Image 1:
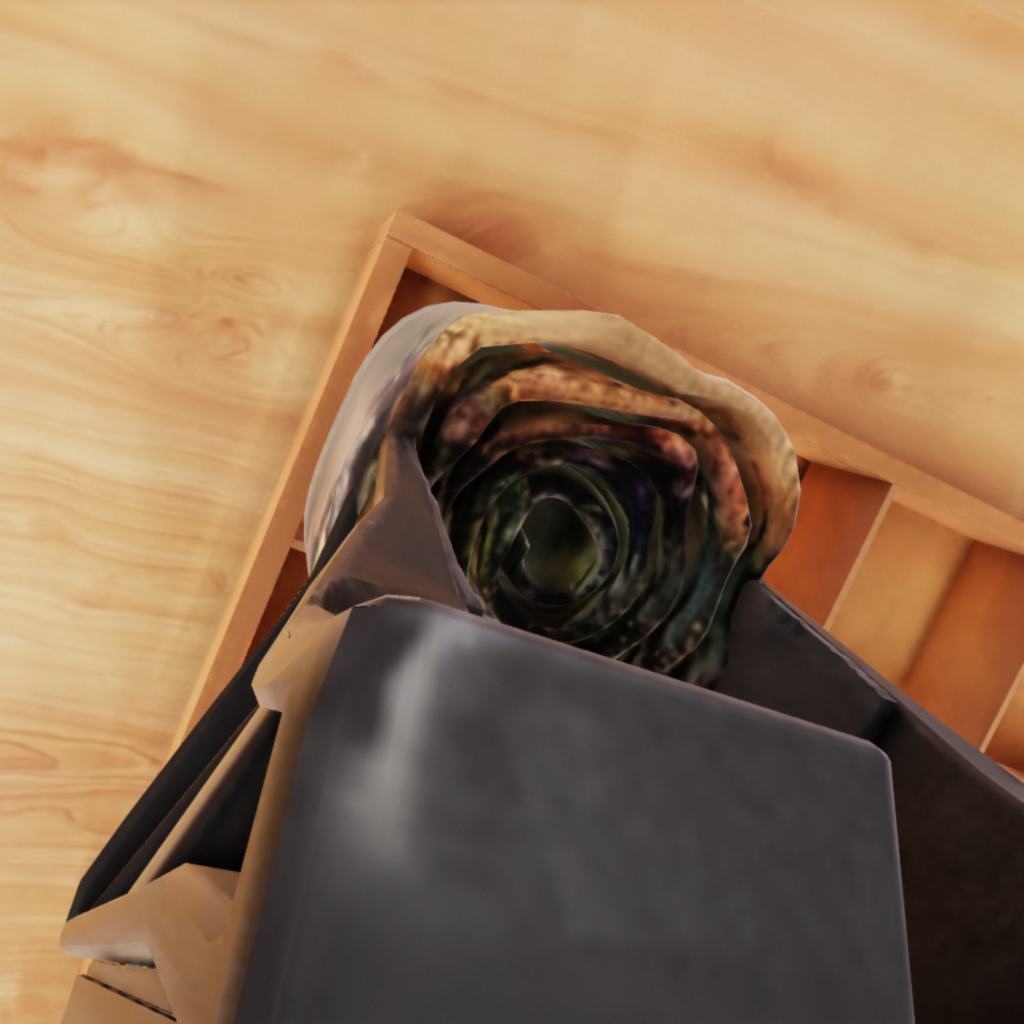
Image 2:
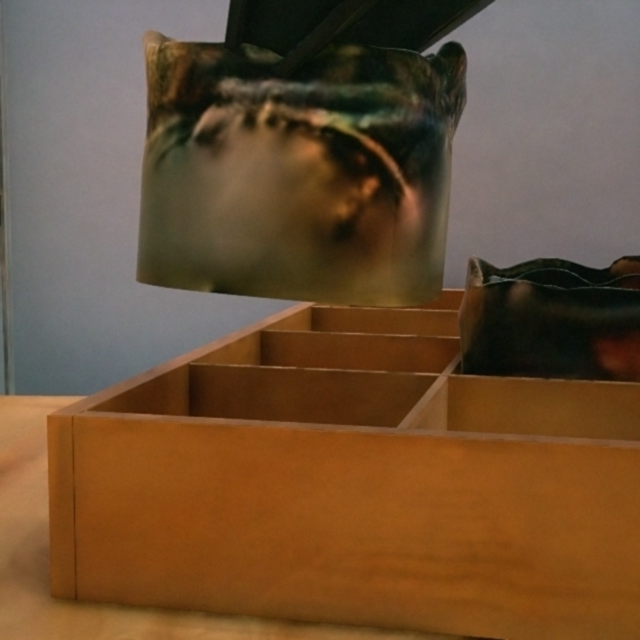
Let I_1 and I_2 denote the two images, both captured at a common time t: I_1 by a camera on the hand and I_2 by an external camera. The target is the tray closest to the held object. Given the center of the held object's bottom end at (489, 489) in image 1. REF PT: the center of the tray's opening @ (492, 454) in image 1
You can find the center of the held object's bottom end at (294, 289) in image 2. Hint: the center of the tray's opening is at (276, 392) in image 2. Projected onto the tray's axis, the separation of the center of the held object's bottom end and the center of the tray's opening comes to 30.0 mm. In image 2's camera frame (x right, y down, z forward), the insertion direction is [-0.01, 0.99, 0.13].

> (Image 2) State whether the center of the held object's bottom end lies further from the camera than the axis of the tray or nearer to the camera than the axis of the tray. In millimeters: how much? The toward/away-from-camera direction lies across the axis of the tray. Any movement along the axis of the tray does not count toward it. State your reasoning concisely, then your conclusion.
Image 2: leading end at (294, 289), tray at (276, 392)
Image 1: leading end at (489, 489), tray at (492, 454)
Let g be the gap along the axis, d the offset away from image 2's camera, and s the offset to the right in image 2
s ≈ 4.8 mm
In image 2 it looks 28.2 mm out along the axis: 0.98 g + 0.18 d = 28.2
In image 1 it looks 3.8 mm out along the axis: 0.27 g + 0.88 d + 0.39 s = 3.8
Solving: g = 30.1 mm, d = -7.0 mm
Answer: Nearer, 7.0 mm
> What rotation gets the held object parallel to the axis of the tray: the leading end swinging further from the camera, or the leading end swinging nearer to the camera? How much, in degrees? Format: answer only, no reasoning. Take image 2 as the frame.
Further, 1 degree
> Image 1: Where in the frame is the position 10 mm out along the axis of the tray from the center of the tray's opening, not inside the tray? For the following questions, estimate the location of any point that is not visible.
(501, 460)
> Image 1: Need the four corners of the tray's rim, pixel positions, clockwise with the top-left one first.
(411, 246), (677, 376), (561, 634), (292, 539)
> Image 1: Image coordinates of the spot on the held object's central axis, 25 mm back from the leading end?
(517, 518)
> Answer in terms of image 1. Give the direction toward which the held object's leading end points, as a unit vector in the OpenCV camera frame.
[-0.26, -0.27, 0.93]
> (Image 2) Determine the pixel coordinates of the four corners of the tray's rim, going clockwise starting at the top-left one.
(82, 413), (187, 363), (440, 375), (394, 430)
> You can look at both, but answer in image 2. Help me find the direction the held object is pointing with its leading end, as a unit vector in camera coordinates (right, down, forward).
[-0.07, 0.99, 0.11]
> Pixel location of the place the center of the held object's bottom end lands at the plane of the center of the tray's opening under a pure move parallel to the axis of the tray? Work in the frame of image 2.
(293, 397)
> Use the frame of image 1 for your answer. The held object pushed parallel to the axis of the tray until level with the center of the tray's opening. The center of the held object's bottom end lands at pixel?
(464, 468)
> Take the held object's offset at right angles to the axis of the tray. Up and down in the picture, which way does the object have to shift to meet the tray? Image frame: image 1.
Up
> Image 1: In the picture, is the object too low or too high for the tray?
It's too low in the picture.
